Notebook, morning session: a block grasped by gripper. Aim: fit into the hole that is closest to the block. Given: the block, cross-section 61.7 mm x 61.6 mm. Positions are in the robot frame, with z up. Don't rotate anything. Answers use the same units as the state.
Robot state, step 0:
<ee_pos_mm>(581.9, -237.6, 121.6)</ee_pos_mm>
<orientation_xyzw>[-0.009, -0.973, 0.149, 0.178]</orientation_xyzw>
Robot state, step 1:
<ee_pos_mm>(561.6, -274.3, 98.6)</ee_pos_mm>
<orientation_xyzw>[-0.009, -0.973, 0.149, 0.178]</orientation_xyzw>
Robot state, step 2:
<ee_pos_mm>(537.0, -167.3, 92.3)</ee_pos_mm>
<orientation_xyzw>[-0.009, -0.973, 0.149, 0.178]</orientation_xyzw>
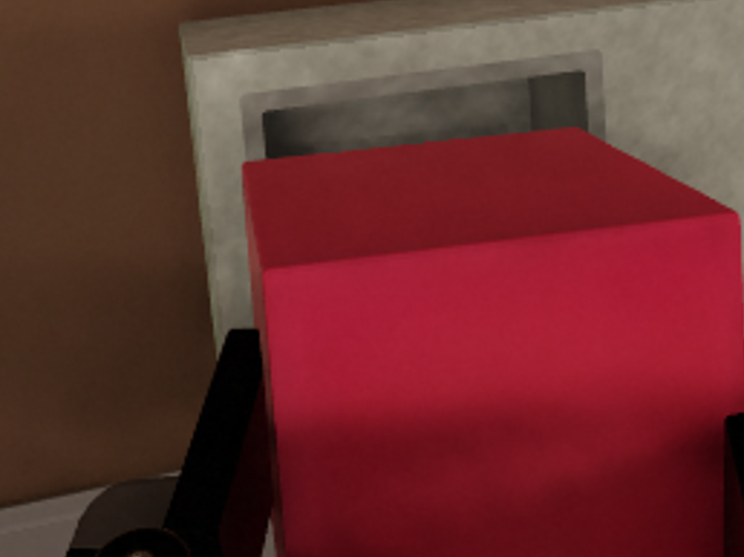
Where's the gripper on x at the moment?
537.0 mm

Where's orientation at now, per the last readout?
[-0.009, -0.973, 0.149, 0.178]

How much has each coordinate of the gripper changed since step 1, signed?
(-24.6, 107.0, -6.3)
